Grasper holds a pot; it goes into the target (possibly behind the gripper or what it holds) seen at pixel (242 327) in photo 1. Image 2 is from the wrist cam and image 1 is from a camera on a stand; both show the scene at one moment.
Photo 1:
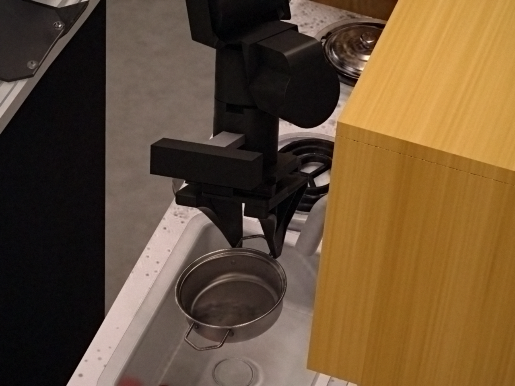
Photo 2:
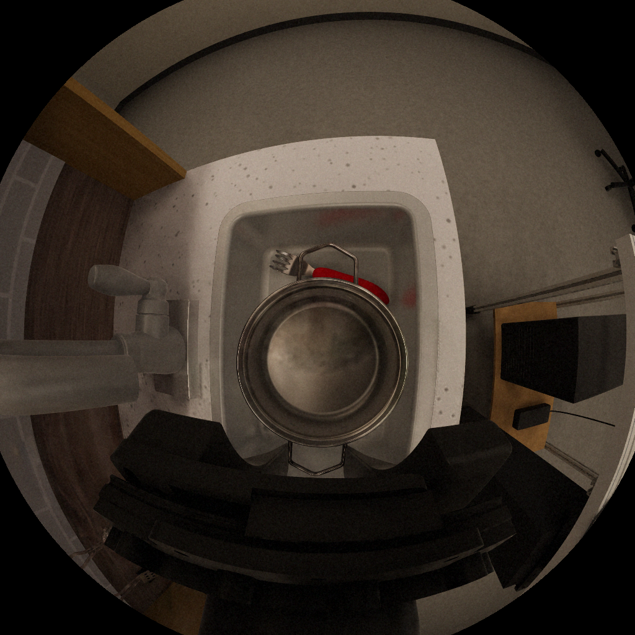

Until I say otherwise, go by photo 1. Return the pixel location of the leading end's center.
(234, 310)
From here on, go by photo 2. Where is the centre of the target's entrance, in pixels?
(311, 351)
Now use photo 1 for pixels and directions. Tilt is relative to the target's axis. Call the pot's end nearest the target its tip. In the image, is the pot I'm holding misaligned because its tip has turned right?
Yes
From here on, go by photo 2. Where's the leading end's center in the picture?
(322, 360)
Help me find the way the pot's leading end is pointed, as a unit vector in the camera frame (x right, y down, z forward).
[0.01, 0.09, 1.00]
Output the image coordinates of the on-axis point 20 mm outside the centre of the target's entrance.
(304, 354)
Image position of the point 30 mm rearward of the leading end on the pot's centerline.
(322, 365)
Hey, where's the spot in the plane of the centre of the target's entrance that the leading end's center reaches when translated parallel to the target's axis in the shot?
(325, 358)
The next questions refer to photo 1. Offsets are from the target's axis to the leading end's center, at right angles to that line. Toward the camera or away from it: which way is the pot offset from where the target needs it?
Away
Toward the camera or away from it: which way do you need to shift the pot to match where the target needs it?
Toward
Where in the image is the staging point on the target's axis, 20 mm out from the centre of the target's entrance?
(244, 312)
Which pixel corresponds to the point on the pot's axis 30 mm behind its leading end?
(230, 286)
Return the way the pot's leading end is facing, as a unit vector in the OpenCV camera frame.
[0.12, 0.74, 0.66]
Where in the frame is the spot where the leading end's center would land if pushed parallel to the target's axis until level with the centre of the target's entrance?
(233, 320)
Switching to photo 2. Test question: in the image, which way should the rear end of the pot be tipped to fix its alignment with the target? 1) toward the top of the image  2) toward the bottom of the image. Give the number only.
2
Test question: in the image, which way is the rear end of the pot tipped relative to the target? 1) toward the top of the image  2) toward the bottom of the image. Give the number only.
1
